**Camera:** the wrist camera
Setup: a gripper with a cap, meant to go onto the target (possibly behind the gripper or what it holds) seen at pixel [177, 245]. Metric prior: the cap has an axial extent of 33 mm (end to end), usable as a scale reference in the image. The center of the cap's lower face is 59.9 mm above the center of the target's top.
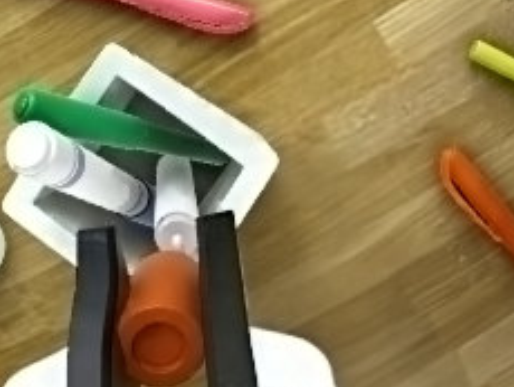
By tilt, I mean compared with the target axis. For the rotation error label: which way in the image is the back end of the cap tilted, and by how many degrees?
Right, 2°
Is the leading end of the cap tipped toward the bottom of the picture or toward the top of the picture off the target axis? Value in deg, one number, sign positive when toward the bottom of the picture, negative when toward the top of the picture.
-1
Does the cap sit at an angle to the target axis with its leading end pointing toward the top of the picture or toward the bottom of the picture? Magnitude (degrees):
Up, 1 degree
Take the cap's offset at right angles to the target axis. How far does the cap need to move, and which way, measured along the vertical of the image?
4.1 mm toward the bottom
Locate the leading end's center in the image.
[168, 287]
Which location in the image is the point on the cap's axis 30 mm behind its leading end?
[160, 341]
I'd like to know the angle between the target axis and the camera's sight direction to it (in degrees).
13 degrees
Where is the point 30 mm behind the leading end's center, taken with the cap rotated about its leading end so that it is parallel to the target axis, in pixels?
[154, 337]
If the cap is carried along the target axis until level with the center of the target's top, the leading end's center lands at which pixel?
[184, 231]
